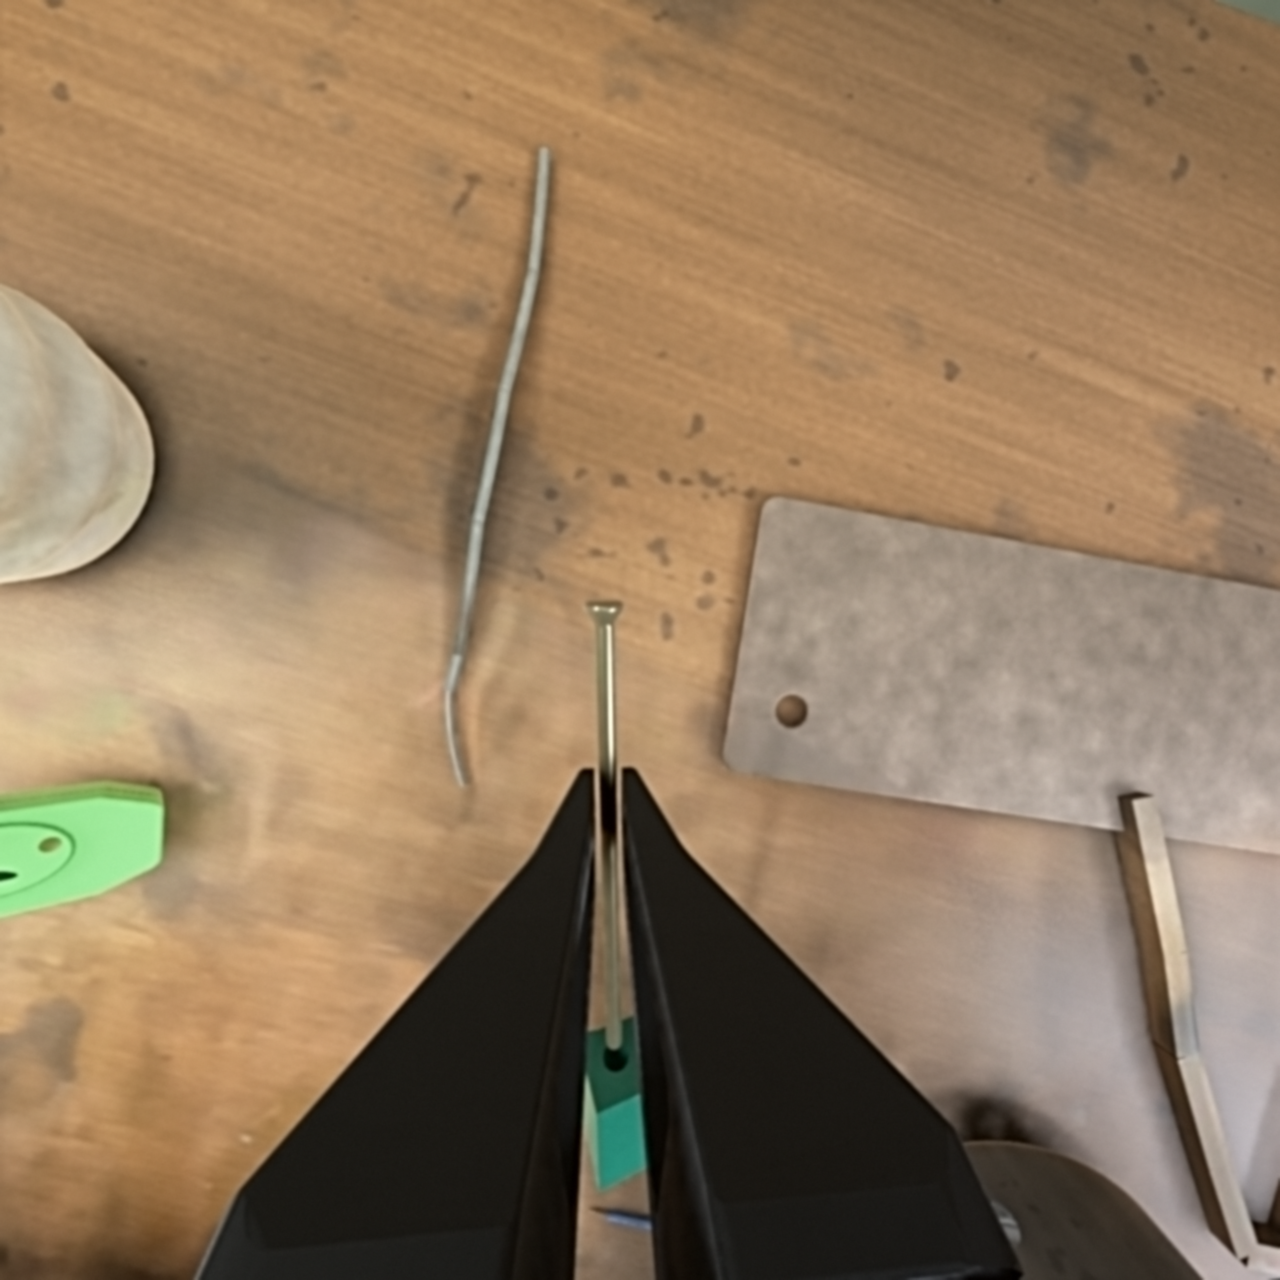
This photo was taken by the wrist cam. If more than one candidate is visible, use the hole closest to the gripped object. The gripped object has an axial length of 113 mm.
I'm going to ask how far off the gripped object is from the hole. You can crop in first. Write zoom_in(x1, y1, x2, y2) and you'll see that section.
zoom_in(540, 920, 730, 1110)
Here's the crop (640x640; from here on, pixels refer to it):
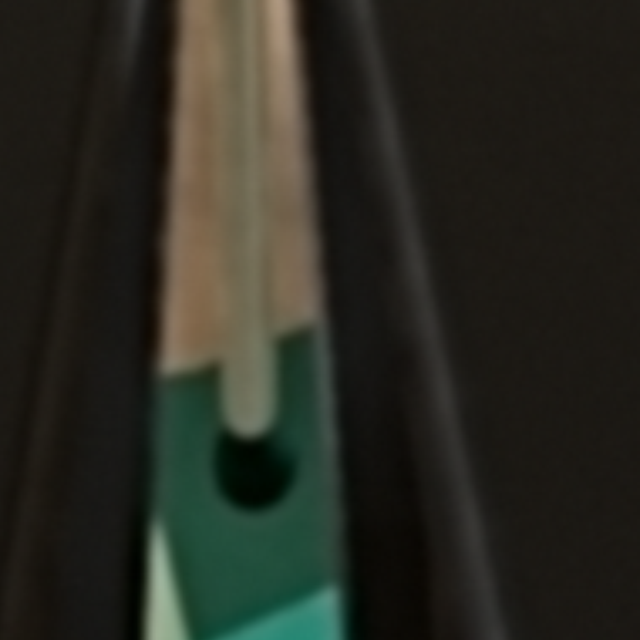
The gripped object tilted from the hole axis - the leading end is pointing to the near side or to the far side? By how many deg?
near side, 2.5 degrees
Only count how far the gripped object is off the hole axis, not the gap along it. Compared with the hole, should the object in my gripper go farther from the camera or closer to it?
It should go farther from the camera.
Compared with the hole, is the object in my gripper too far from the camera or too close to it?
It's too close to the camera.
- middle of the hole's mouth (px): (255, 459)
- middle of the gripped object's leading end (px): (249, 412)
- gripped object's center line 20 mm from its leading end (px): (244, 199)
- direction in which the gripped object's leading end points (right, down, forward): [0.01, 0.97, 0.23]
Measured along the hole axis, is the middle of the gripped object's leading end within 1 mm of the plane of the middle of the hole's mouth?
no
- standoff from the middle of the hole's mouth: 7.7 mm
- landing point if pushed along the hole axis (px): (251, 484)
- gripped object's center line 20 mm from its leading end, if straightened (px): (246, 210)
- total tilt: 2.5 degrees
